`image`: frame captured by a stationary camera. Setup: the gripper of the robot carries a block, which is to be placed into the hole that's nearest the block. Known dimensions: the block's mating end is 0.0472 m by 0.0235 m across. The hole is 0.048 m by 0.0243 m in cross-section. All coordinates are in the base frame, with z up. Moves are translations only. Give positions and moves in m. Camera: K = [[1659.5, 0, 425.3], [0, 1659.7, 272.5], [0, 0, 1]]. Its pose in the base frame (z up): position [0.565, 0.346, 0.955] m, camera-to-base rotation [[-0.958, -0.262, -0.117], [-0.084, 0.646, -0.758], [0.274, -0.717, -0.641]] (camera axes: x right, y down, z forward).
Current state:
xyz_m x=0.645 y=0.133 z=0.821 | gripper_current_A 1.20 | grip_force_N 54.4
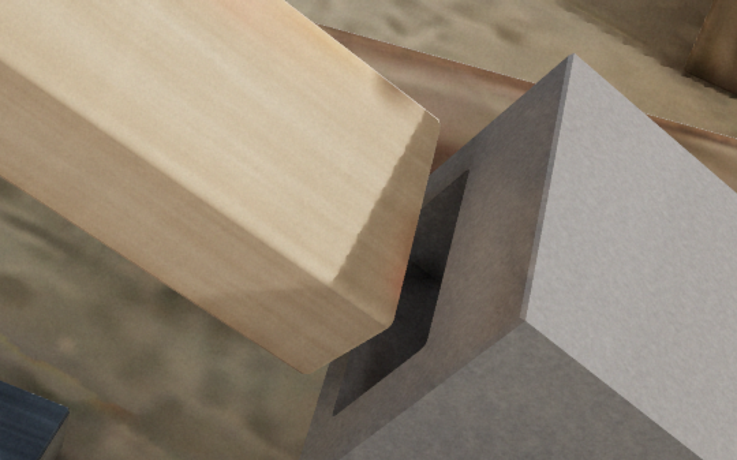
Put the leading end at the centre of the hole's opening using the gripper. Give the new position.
x=0.639 y=0.139 z=0.819
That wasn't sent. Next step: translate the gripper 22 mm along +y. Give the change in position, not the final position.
x=0.000 y=0.022 z=0.000
